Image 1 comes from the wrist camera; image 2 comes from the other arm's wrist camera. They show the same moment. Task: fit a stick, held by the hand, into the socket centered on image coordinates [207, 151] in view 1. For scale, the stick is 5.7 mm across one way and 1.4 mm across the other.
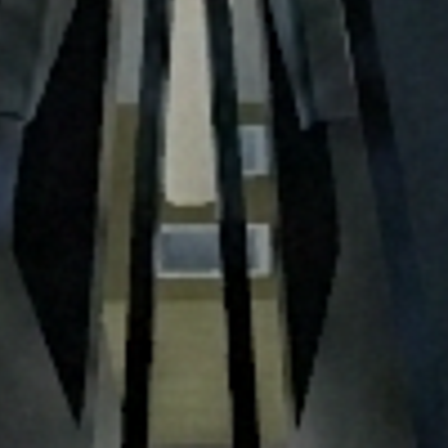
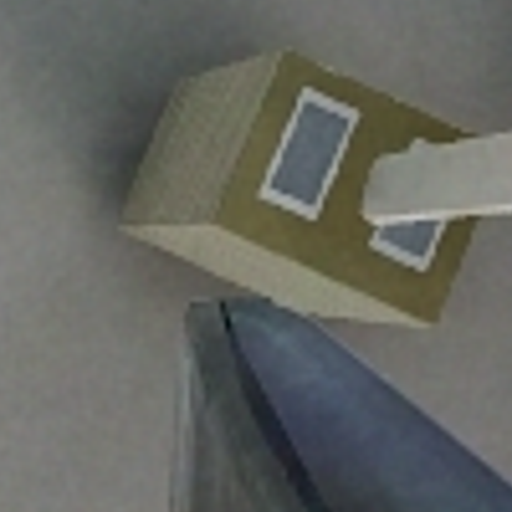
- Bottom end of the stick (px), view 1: (197, 197)
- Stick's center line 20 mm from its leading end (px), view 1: (195, 110)
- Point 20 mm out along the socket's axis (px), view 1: (204, 66)
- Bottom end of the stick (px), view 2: (372, 191)
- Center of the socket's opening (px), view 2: (309, 153)
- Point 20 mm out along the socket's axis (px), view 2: (363, 146)
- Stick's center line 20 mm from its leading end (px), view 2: (428, 183)
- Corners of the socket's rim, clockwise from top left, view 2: (305, 99), (350, 119), (313, 208), (268, 187)
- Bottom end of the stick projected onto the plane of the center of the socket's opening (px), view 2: (366, 191)
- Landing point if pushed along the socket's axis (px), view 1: (197, 206)
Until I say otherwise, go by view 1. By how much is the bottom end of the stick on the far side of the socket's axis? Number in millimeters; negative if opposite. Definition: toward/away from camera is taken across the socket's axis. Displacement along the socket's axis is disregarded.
-5.9
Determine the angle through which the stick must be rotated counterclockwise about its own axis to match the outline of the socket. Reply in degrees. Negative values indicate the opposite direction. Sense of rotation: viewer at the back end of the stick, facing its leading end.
-8
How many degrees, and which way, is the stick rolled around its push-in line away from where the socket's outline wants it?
8° counterclockwise.
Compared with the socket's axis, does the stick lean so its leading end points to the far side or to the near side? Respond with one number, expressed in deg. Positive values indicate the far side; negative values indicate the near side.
-1
